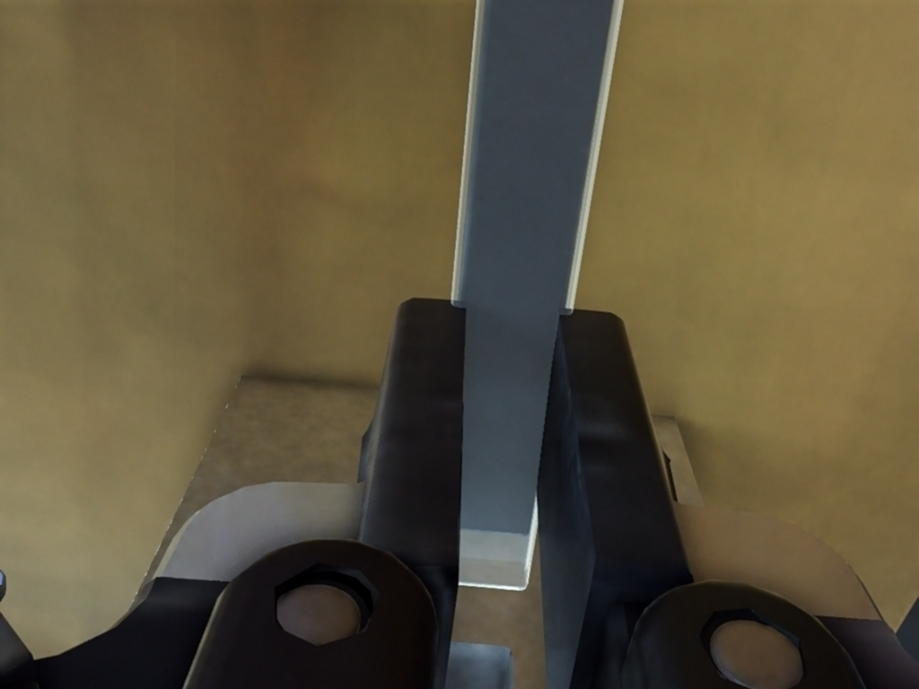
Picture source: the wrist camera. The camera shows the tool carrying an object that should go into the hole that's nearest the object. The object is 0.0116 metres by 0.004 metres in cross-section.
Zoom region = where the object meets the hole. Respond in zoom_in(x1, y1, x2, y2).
zoom_in(210, 129, 770, 689)
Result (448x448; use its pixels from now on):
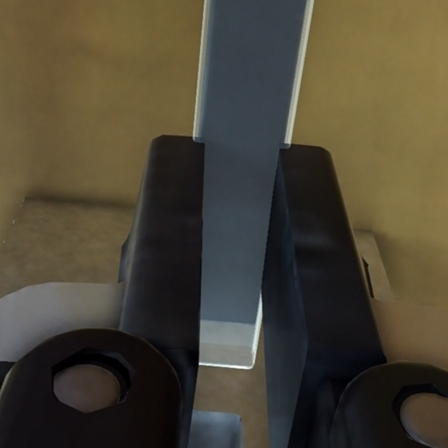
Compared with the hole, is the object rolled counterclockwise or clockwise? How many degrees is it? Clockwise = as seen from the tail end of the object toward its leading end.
Clockwise, 1°
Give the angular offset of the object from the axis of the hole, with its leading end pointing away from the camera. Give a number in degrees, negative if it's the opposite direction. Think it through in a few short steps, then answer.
If it were straight, the object would be seen about 45° from end-on
It's seen about 46° from end-on
Its tail end leans 46 - 45 = 1° farther from the camera, so its leading end points closer to the camera
=> -1
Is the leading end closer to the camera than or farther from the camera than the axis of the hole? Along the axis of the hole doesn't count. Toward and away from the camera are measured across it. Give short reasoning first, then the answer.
Leading end at (214, 358), hole at (193, 429)
Gap along the axis ≈ 11.0 mm
Pushed straight in, it lands at (206, 409)
Its miss has a component of 21.6 px farther from the camera
Scale that way ≈ 5.34 px/mm
Offset = 21.6 / 5.34 = 4.0 mm
=> Farther
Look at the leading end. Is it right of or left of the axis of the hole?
Right
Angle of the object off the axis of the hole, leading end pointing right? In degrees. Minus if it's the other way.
1
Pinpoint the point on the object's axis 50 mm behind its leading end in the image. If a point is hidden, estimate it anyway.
(255, 23)
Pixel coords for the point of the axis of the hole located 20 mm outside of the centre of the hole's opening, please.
(206, 329)
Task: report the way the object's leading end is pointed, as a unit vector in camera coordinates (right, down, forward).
[-0.08, 0.87, 0.48]
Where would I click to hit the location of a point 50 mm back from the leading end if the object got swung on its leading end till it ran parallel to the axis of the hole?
(261, 26)
